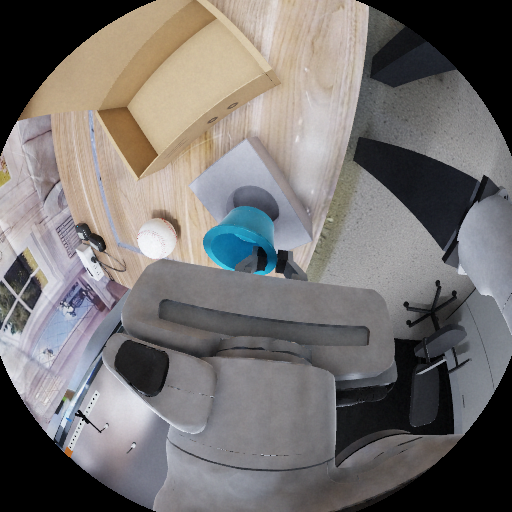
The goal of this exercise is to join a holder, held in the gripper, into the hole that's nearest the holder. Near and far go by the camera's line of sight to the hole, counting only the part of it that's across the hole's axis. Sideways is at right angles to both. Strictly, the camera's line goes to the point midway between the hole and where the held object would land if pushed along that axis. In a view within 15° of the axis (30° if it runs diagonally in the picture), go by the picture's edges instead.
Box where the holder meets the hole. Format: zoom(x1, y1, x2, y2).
zoom(190, 140, 290, 240)
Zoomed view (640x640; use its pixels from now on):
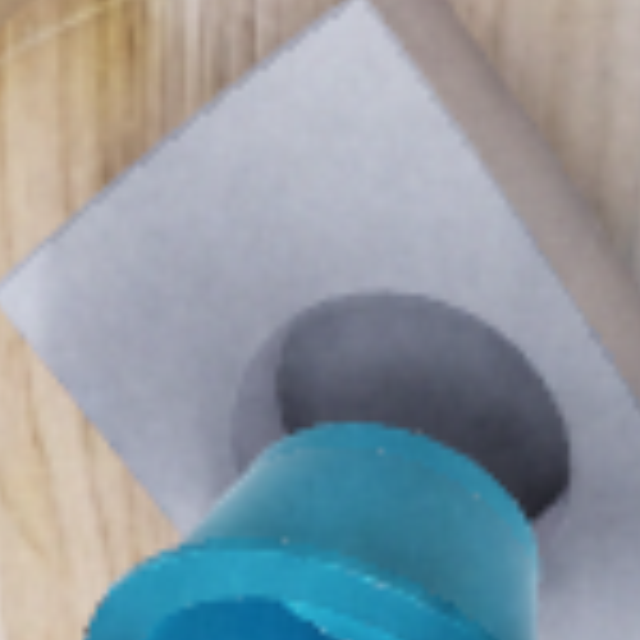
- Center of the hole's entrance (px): [395, 458]
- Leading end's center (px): [384, 548]
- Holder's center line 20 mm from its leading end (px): [352, 630]
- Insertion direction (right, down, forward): [0.24, -0.61, 0.75]
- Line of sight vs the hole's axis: 30°
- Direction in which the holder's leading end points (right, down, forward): [0.25, -0.77, 0.59]
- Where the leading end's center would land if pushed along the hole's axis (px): [412, 498]
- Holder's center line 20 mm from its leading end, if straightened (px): [351, 608]
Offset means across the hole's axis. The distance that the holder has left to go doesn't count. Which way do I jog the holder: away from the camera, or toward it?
toward
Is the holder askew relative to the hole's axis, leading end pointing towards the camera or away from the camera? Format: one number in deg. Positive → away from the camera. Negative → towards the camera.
-12
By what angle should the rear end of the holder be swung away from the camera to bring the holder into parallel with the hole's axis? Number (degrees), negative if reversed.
-12
